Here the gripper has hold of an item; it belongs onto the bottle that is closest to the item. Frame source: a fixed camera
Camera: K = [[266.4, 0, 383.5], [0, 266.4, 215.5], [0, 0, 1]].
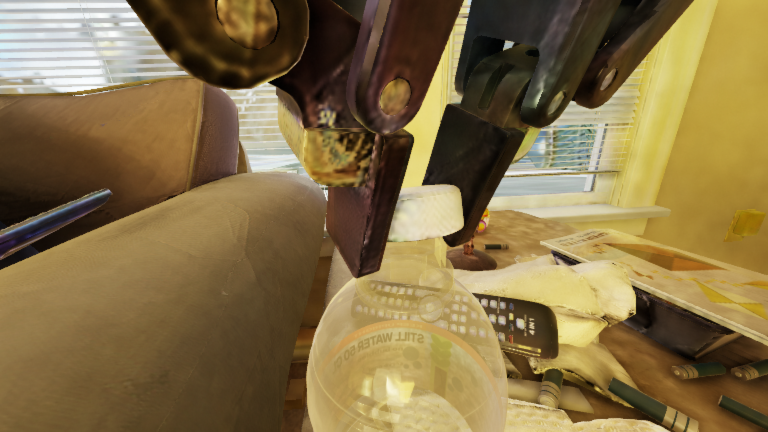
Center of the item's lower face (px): [410, 228]
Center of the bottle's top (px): [405, 239]
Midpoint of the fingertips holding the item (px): [399, 237]
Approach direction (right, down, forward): [0.02, 0.95, 0.31]
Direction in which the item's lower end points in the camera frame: [0.12, 0.98, 0.16]
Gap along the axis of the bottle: 4 mm
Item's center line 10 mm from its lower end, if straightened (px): [411, 194]
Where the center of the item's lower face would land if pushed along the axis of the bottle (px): [410, 240]

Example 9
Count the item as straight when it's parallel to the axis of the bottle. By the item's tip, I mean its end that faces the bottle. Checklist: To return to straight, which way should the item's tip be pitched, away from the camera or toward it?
The tip should be pitched 8° away from the camera.

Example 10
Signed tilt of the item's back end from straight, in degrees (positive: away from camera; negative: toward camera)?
+8°

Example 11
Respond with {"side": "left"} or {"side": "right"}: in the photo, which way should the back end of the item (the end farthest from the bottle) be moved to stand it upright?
{"side": "right"}

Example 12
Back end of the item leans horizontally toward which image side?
Left
